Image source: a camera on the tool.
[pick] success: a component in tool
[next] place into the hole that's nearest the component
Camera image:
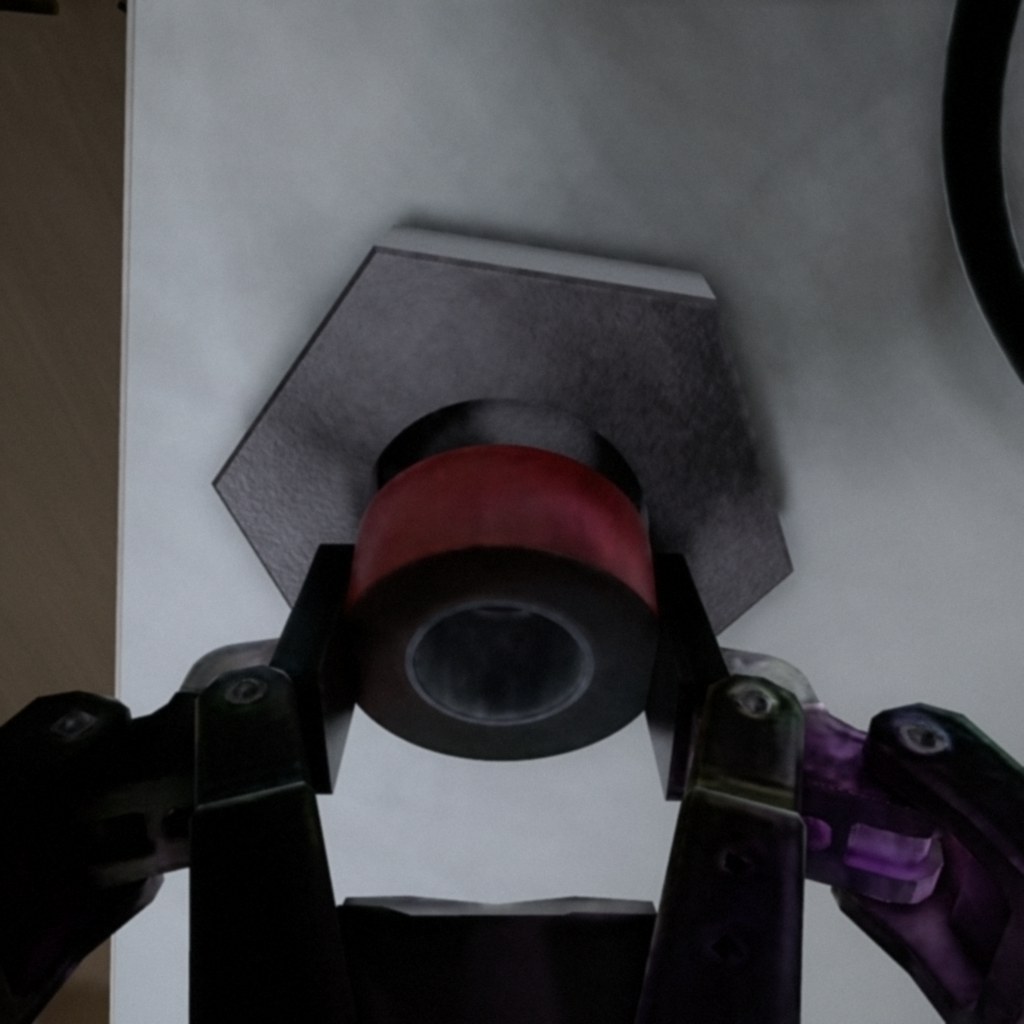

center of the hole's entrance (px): (504,529)
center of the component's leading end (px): (503,559)
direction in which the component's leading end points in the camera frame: [0.01, -0.64, 0.77]
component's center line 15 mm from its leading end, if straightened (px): (497,608)
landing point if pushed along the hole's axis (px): (507,530)
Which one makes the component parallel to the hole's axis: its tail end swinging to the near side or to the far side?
near side
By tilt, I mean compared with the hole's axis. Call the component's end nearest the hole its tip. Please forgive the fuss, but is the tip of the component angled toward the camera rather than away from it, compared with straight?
Yes
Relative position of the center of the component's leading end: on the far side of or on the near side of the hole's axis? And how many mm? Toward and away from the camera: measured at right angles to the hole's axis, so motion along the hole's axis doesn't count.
0.1 mm to the far side
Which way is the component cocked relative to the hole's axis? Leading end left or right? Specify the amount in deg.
4° left
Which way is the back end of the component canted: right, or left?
It's canted right.
